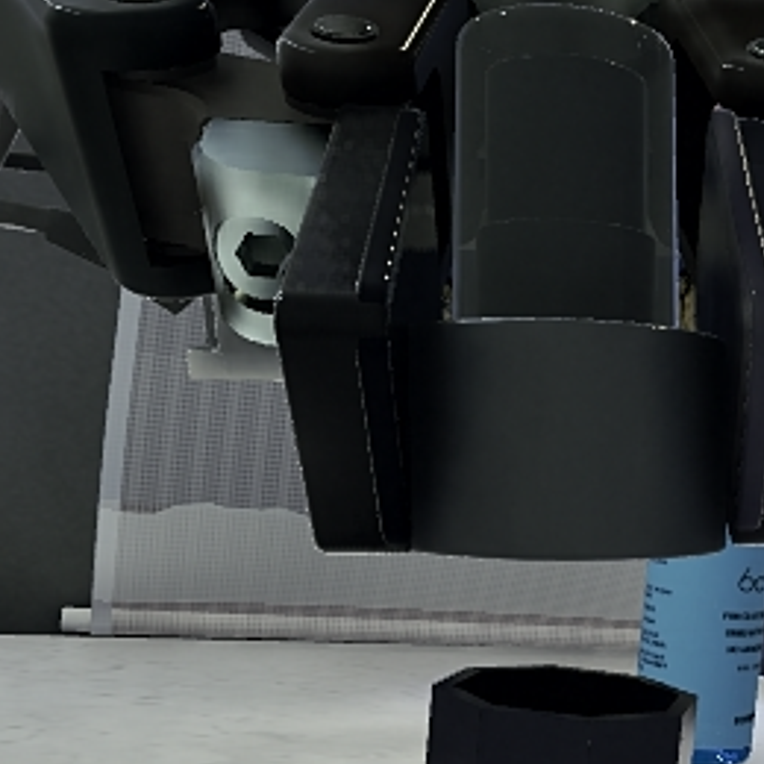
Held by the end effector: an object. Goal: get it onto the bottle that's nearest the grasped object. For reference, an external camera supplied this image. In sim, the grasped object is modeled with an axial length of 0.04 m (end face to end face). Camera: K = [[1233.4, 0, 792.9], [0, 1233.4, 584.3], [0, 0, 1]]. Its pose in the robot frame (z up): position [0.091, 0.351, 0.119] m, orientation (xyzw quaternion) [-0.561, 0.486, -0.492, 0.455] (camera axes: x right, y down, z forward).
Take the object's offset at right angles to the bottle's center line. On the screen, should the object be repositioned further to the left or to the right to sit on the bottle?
It should be repositioned further to the right.
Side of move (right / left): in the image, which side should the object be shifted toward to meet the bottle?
Right
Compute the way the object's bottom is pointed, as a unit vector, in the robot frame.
[0.00, -0.09, -1.00]
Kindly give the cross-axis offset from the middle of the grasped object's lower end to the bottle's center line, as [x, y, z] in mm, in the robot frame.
[-4.2, -2.0, 0.0]
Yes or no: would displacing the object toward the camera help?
Yes
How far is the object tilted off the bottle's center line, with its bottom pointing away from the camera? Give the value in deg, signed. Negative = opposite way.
-1
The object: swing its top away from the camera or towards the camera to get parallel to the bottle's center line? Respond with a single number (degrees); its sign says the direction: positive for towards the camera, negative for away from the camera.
1
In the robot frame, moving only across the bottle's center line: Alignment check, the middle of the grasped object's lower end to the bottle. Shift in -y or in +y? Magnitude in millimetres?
-y, 2.0 mm
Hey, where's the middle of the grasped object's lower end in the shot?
[567, 549]
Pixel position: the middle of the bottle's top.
[567, 689]
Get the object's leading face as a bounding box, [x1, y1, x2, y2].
[400, 539, 725, 561]
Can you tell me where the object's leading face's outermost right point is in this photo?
[725, 550]
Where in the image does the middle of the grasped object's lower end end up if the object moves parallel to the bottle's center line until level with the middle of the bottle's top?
[555, 677]
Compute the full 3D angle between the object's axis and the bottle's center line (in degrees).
5°
